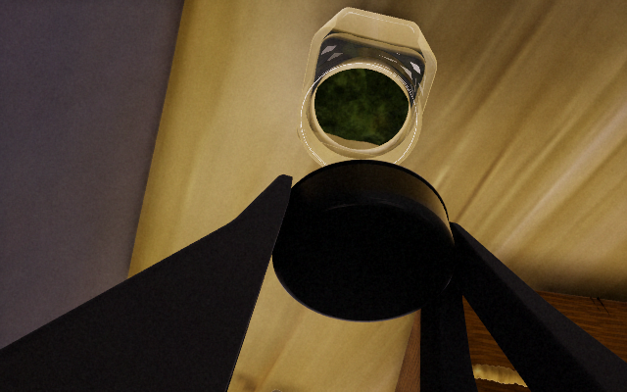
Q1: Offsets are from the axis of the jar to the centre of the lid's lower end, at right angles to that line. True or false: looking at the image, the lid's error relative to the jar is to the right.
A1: True

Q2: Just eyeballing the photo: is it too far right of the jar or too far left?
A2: It's too far right.

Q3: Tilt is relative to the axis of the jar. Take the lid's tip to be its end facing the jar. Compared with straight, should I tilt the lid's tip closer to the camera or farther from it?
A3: Farther from the camera.

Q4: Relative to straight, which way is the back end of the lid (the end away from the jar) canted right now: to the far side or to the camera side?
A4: Far side

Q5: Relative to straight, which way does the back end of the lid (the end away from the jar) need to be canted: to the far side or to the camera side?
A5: Camera side

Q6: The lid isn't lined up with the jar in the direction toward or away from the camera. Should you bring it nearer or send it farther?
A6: Nearer

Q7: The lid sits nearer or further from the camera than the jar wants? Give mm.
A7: Further, 18.4 mm.

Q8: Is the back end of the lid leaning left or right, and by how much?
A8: Right, 4°

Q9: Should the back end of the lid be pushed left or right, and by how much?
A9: Left, 4°
